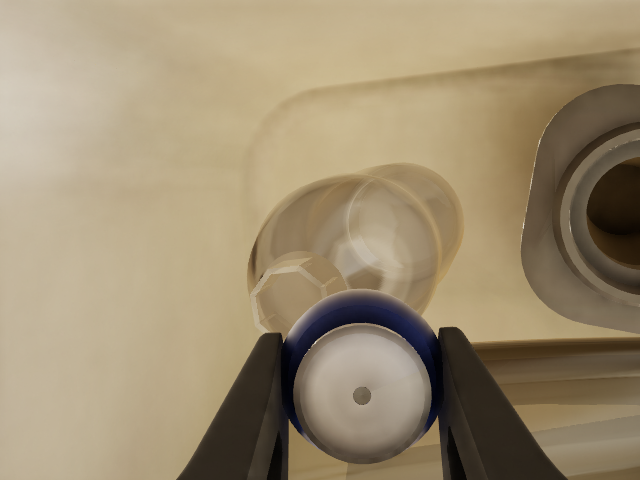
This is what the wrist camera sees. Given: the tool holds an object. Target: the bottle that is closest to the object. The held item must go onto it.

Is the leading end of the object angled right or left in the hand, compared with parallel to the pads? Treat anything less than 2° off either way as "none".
none
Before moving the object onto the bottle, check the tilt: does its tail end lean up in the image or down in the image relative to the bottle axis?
up
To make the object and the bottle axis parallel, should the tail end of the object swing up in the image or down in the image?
down
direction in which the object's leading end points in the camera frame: [0.05, 0.04, 1.00]
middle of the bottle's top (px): [289, 306]
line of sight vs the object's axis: 8°
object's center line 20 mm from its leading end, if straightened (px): [333, 405]
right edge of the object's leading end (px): [437, 368]
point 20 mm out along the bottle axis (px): [262, 326]
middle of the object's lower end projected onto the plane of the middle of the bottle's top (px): [400, 306]
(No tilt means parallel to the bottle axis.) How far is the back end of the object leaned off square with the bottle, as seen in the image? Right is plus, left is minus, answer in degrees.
12°
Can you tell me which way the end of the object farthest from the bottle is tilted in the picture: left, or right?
Right
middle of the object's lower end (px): [361, 364]
